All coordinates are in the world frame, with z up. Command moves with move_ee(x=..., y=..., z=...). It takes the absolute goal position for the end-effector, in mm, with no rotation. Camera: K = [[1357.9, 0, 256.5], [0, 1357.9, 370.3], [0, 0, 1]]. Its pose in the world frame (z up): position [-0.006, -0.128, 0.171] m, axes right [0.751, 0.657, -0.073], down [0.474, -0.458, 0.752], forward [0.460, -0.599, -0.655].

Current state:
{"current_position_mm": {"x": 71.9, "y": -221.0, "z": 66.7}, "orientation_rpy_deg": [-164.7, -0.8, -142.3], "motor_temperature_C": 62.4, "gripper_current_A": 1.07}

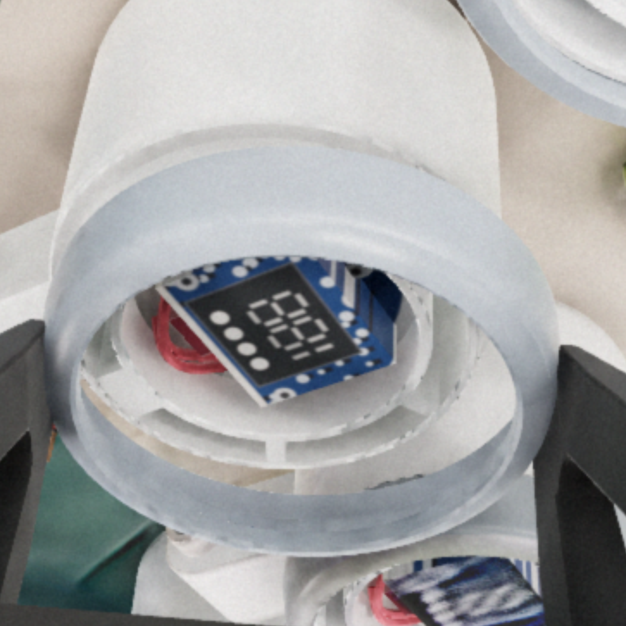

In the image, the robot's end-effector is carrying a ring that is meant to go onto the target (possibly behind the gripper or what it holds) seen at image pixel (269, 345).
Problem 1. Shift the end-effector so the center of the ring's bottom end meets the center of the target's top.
move_ee(x=72.9, y=-228.0, z=61.4)
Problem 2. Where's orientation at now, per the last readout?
[-164.7, -0.8, -142.3]
